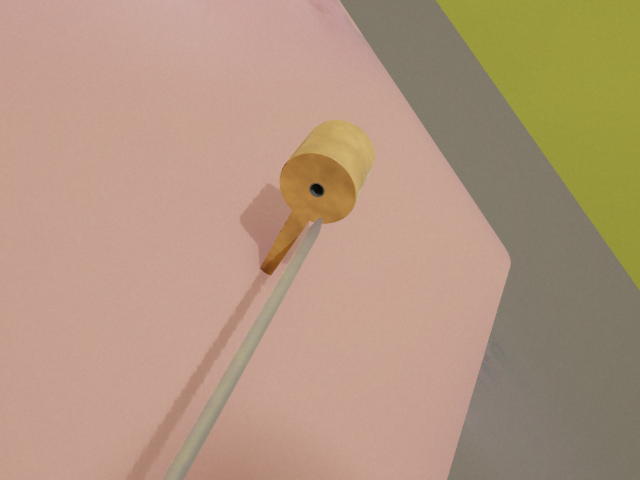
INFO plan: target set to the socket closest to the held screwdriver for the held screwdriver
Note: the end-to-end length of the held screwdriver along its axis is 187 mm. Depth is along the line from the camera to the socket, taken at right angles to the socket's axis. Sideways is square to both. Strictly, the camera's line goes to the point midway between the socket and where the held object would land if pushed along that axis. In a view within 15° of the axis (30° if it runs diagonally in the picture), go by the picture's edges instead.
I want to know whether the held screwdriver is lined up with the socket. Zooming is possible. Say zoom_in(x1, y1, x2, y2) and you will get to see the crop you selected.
zoom_in(250, 170, 360, 280)
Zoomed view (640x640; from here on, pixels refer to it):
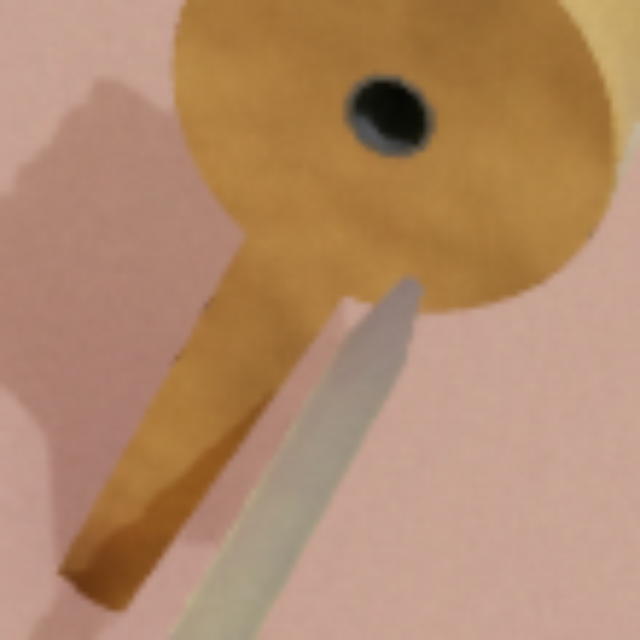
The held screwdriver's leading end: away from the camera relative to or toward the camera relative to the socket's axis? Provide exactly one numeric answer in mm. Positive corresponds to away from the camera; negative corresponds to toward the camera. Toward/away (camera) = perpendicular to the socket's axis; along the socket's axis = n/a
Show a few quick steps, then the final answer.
Leading end at (411, 286), socket at (389, 116)
Gap along the axis ≈ 2.8 mm
Pushed straight in, it lands at (424, 263)
Its miss has a component of 108.1 px away from the camera
Scale that way ≈ 13.02 px/mm
Offset = 108.1 / 13.02 = 8.3 mm
Answer: +8.3
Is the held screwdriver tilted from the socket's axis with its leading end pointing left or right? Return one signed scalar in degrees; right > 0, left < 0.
0
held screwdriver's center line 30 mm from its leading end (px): (250, 569)
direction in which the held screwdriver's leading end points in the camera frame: [0.29, -0.55, 0.78]
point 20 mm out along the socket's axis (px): (280, 286)
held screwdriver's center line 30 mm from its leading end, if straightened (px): (246, 574)
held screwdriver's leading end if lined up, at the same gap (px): (375, 138)
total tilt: 1 degree
